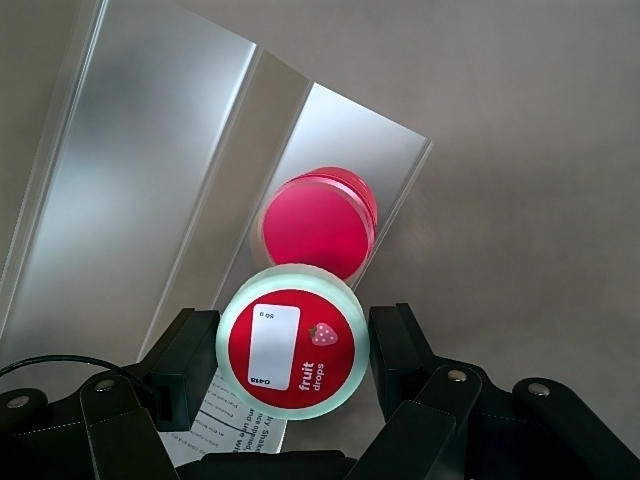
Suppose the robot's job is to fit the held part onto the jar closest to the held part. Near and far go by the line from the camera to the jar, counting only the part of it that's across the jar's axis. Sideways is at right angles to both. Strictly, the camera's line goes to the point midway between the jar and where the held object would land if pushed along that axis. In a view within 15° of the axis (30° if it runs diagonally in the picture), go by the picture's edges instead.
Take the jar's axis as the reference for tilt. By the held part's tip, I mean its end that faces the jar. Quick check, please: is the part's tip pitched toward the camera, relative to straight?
No

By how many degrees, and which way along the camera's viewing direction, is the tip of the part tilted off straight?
7° away from the camera

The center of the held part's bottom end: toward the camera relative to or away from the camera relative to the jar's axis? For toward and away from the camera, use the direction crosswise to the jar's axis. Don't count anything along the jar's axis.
away

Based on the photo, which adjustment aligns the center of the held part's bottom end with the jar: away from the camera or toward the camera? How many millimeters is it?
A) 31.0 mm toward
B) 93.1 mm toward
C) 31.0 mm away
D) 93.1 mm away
A

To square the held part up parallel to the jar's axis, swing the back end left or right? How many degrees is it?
5° left

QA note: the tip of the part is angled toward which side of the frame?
Left

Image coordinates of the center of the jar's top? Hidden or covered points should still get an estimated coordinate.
[307, 245]

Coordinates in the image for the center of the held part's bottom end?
[295, 331]

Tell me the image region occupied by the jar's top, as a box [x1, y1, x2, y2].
[249, 185, 368, 302]

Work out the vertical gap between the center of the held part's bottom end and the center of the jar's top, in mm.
9.5

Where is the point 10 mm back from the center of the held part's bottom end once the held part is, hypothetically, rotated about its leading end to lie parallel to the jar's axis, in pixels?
[290, 343]

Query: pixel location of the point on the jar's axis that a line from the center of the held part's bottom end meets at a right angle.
[303, 251]

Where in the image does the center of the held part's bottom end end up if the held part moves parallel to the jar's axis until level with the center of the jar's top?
[299, 321]
